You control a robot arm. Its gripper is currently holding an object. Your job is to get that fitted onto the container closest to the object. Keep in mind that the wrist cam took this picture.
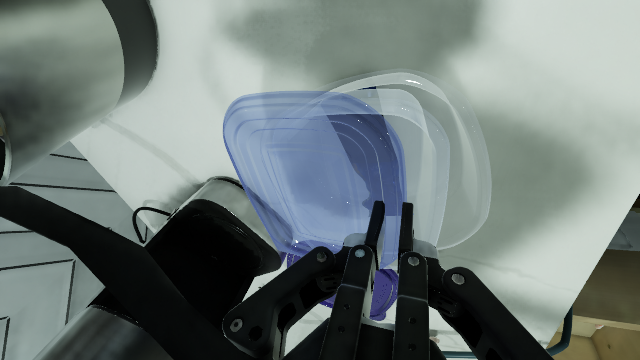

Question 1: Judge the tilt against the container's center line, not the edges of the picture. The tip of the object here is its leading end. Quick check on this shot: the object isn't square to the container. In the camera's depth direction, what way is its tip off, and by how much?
Toward the camera, 5°
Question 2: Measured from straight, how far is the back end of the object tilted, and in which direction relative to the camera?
5°, away from the camera
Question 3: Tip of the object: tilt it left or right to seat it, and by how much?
Left by 2°
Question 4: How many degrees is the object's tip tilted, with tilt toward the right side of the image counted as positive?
2°
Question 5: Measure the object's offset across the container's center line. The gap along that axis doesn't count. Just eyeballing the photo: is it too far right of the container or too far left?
It's too far left.
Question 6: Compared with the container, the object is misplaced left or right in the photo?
Left
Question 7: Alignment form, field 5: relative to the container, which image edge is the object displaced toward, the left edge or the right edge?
Left edge
